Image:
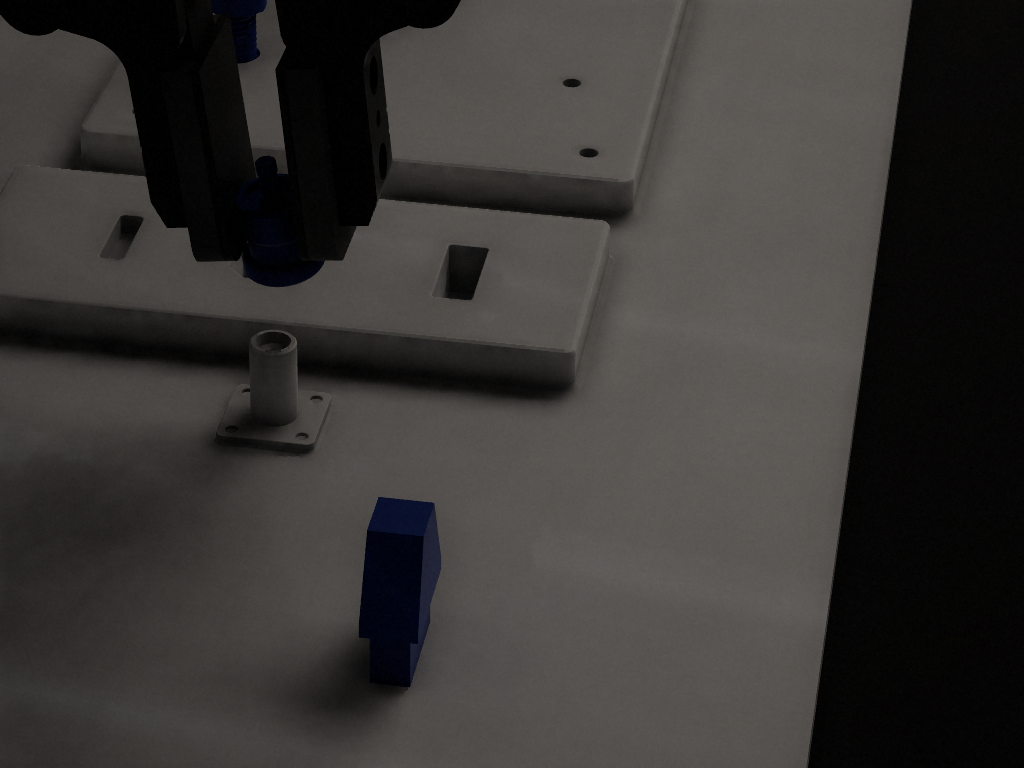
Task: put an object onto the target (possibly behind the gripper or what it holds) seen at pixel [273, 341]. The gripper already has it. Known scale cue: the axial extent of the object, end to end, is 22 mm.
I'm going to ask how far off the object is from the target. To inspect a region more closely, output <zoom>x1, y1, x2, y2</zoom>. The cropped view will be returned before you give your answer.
<zoom>150, 140, 450, 440</zoom>
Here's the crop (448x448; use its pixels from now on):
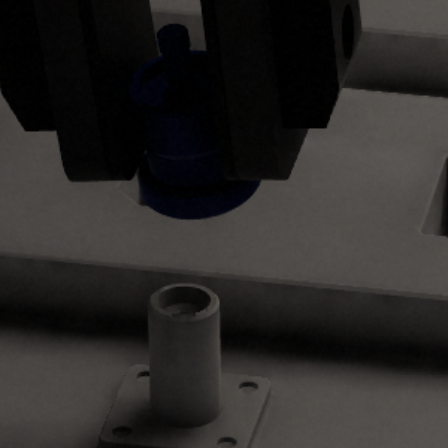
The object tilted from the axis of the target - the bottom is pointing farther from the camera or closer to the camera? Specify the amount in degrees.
6° farther
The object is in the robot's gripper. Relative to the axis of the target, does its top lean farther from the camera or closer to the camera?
closer
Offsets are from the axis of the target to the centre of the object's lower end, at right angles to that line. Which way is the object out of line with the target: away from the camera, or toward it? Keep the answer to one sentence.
It is out of line away from the camera.
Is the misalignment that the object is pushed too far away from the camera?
Yes
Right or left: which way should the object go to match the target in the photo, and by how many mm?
Left, 2.3 mm
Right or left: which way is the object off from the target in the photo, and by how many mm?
Right, 2.3 mm
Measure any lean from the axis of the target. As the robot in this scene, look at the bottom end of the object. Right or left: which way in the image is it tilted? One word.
right
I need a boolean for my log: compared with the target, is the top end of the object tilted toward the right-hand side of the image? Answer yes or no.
no
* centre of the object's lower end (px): [202, 184]
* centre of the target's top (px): [183, 300]
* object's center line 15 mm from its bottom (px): [181, 78]
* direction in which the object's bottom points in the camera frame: [0.12, 0.78, 0.61]
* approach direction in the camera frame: [-0.02, 0.85, 0.53]
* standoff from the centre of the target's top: 13.8 mm
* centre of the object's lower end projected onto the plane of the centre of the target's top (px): [203, 287]
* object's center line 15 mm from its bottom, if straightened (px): [200, 70]
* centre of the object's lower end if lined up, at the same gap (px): [181, 197]
